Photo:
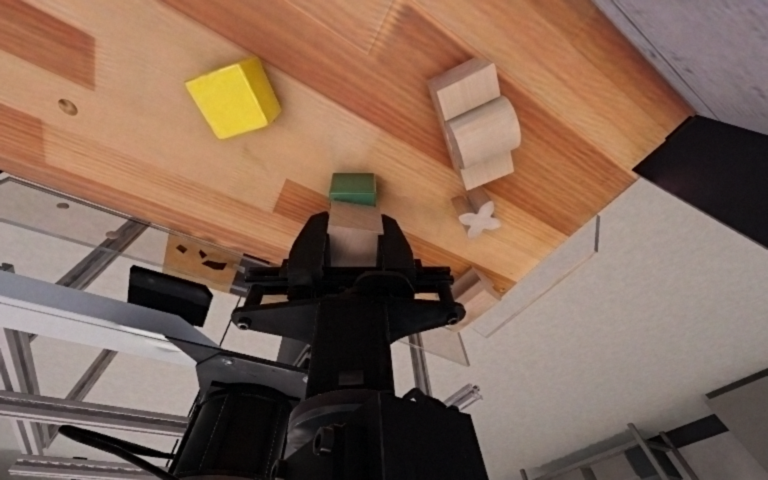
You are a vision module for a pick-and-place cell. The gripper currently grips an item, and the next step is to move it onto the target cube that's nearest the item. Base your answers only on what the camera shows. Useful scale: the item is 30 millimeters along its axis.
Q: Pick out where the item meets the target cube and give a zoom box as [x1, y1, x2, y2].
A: [300, 160, 400, 260]
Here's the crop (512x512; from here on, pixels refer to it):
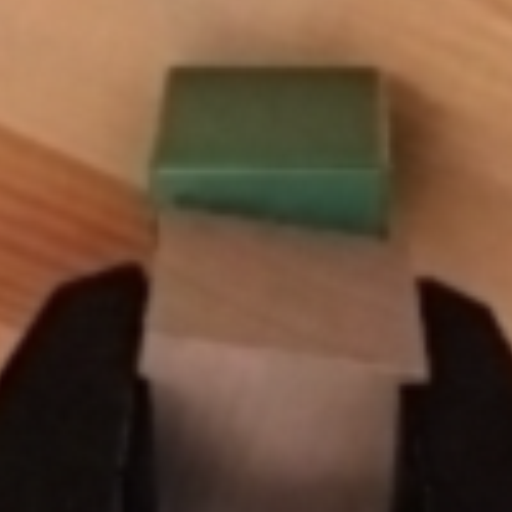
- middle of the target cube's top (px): (272, 269)
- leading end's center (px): (270, 323)
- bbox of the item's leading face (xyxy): [138, 201, 411, 432]
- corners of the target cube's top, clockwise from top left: (144, 163), (390, 164), (386, 365), (163, 366)
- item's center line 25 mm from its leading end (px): (268, 442)
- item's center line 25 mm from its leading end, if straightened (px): (264, 450)
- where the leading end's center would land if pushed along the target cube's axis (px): (271, 311)
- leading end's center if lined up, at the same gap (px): (271, 281)

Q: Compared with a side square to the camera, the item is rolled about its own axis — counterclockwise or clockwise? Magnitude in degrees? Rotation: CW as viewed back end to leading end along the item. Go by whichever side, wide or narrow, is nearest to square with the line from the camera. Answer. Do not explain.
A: clockwise, 8°

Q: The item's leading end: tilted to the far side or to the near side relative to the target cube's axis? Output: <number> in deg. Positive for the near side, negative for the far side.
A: -2

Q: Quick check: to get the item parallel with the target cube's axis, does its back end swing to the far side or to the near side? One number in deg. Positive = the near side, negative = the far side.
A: -2

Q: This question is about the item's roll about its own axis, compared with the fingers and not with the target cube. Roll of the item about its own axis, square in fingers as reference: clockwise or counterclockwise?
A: clockwise

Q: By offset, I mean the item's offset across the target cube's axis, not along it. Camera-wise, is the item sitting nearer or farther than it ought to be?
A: farther

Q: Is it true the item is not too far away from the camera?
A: No

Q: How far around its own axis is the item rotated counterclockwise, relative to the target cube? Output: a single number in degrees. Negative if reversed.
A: -10

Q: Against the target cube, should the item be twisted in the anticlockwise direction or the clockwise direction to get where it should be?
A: anticlockwise
